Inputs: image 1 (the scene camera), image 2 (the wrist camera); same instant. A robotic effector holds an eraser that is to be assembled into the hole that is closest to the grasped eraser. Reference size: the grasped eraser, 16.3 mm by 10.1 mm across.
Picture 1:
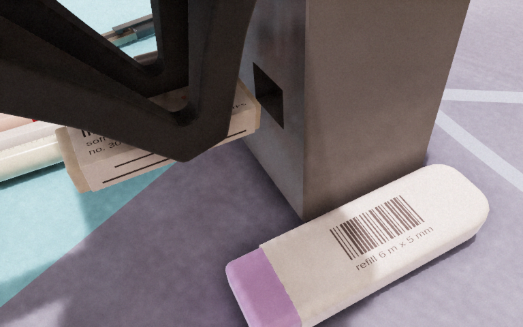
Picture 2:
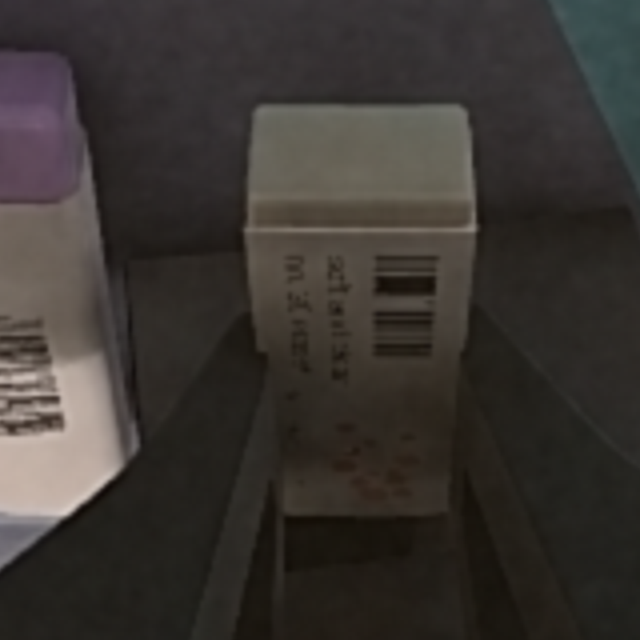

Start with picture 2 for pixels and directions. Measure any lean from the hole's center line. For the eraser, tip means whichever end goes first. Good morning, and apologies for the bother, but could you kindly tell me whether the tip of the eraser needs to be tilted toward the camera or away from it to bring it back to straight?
Toward
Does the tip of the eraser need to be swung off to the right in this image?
No.
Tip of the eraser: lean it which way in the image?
Left
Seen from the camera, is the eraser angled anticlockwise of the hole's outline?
No
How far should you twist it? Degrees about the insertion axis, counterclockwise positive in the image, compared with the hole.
+10.8
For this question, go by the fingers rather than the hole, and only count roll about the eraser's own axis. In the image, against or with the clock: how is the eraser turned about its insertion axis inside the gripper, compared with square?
with the clock
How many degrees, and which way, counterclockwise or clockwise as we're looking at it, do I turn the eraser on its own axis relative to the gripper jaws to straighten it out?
2.4 degrees counterclockwise
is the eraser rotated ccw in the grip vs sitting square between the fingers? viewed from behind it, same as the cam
no
